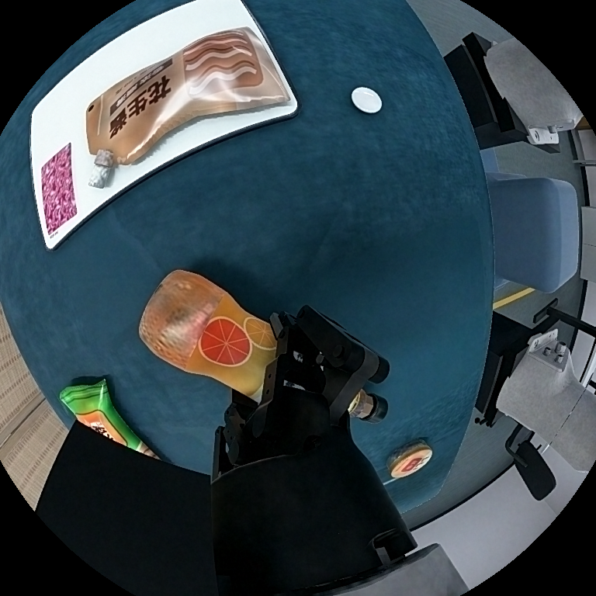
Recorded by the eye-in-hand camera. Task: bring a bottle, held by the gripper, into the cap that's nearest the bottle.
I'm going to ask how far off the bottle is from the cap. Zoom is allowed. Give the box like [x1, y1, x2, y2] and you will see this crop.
[300, 370, 400, 470]
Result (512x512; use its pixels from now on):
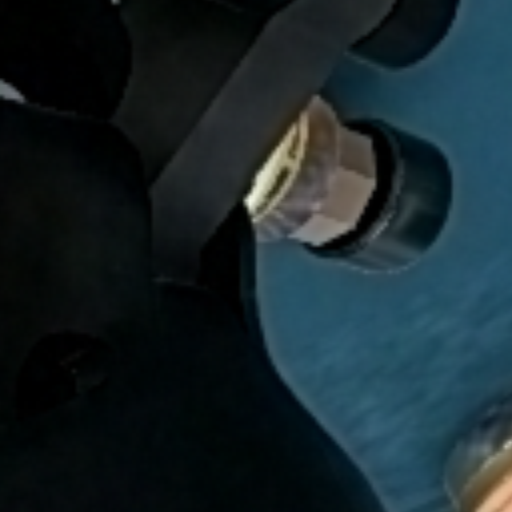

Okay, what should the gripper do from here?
Move the bottle 1.9 mm away from the camera. Then guide it straight in.

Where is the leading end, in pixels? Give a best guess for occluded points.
[330, 185]

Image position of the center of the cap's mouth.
[342, 185]

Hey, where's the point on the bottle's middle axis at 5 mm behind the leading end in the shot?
[312, 178]

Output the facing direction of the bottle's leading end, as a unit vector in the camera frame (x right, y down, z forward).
[0.82, 0.50, 0.26]

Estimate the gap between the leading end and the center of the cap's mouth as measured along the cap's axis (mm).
4.7 mm

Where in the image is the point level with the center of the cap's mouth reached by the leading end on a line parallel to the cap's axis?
[347, 191]
